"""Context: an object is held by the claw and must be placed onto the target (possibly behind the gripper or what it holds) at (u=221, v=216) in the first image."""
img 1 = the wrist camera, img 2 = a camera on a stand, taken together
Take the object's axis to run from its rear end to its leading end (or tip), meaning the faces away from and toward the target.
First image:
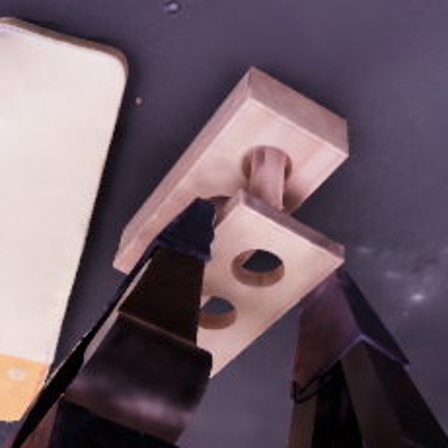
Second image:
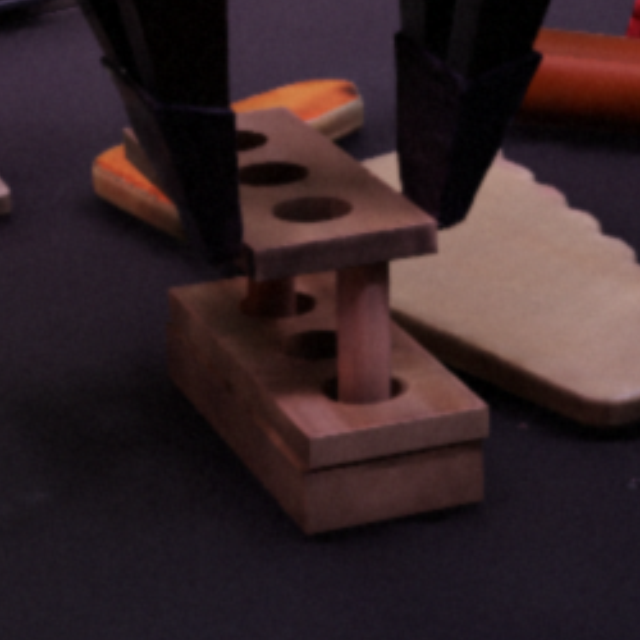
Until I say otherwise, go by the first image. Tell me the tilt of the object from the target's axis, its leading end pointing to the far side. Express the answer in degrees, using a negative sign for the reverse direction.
-0.9

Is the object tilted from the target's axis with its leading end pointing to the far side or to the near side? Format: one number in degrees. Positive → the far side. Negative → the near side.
-0.9
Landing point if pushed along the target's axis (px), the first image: (218, 241)
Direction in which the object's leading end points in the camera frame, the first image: [0.13, -0.69, 0.71]
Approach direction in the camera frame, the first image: [0.12, -0.68, 0.72]
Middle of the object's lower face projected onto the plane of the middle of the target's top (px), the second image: (277, 330)
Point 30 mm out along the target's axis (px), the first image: (210, 298)
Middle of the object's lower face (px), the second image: (271, 203)
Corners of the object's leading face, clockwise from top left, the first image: (240, 187), (344, 246), (187, 385), (98, 343)
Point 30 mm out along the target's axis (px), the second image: (312, 163)
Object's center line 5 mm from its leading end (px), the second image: (270, 173)

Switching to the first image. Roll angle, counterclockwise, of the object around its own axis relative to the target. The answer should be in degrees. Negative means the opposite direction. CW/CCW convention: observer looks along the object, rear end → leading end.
-0.5
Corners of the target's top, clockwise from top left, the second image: (164, 288), (329, 261), (492, 405), (306, 438)
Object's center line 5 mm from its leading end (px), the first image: (208, 313)
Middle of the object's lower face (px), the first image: (210, 299)

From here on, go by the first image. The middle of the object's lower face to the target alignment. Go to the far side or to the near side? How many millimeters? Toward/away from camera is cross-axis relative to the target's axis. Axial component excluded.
Near side, 9.1 mm

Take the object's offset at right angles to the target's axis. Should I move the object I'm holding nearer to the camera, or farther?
I should move it nearer.
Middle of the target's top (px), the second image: (318, 343)

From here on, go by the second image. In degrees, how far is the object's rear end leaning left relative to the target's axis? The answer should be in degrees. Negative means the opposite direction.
0.5
